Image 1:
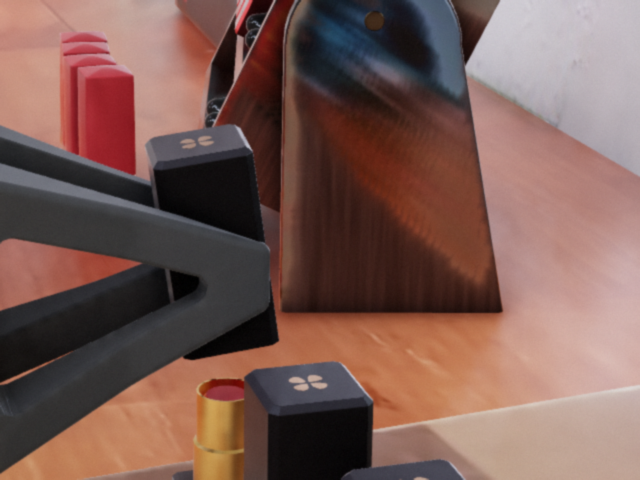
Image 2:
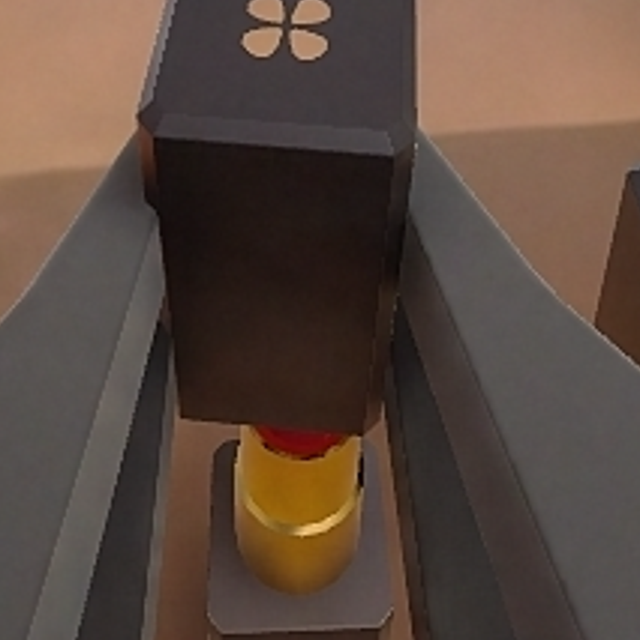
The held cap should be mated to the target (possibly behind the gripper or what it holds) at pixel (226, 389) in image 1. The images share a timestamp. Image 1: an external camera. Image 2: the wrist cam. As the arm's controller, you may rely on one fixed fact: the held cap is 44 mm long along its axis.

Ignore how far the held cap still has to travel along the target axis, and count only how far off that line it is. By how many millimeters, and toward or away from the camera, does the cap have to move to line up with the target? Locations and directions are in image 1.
2.4 mm toward the camera.

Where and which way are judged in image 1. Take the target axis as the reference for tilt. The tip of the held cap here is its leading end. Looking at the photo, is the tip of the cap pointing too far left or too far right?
It's pointing too far right.

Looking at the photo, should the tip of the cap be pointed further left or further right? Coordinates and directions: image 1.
It should be pointed further left.

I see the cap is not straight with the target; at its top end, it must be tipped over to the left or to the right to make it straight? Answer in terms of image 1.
It must be tipped to the right.

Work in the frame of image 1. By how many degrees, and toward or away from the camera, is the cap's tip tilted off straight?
2 degrees, away from the camera.

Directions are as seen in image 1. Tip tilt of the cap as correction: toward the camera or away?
As correction, the tip should be tilted 2° toward the camera.

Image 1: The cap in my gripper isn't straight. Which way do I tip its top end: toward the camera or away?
Away from the camera.

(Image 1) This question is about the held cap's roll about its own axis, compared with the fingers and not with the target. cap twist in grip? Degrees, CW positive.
+7°

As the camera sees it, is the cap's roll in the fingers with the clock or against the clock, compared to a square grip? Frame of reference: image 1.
with the clock

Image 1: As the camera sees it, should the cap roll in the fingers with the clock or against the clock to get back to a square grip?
against the clock
